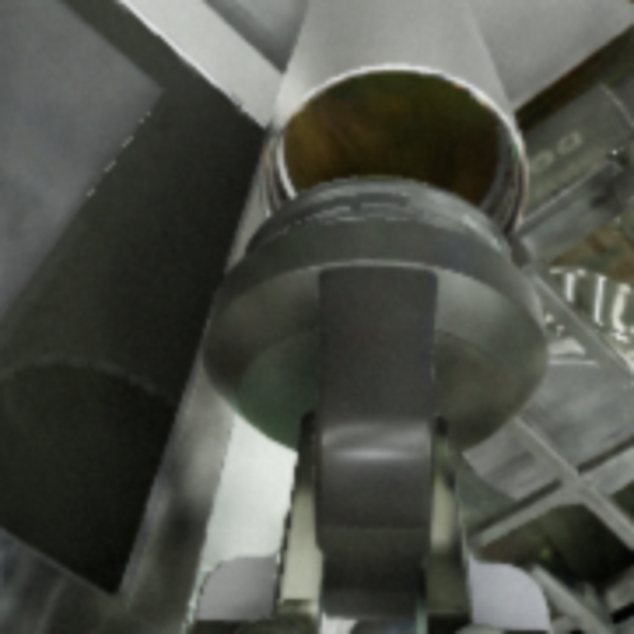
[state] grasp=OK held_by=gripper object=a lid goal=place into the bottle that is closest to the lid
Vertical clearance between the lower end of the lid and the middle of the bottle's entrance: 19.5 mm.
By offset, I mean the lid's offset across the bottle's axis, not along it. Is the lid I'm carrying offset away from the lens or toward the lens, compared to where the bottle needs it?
It's offset away from the lens.
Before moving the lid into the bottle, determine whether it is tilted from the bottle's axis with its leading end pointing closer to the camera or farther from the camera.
Closer
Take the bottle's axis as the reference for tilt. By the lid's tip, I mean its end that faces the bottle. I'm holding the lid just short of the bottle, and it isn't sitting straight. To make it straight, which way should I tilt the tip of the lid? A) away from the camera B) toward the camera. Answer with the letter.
A
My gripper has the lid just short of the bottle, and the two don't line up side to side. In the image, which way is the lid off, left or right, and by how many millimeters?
Left, 4.6 mm
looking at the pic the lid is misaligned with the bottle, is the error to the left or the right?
to the left
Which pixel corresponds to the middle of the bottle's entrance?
(393, 190)
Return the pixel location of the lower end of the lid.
(377, 259)
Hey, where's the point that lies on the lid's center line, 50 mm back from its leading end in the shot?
(374, 472)
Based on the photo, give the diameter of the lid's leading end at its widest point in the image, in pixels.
246 px
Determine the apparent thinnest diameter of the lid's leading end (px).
156 px
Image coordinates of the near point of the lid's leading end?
(374, 172)
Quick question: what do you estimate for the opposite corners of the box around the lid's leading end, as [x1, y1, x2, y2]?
[254, 172, 500, 329]
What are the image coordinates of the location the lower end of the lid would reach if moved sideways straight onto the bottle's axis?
(395, 232)
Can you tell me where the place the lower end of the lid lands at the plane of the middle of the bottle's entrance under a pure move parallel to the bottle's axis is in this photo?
(377, 214)
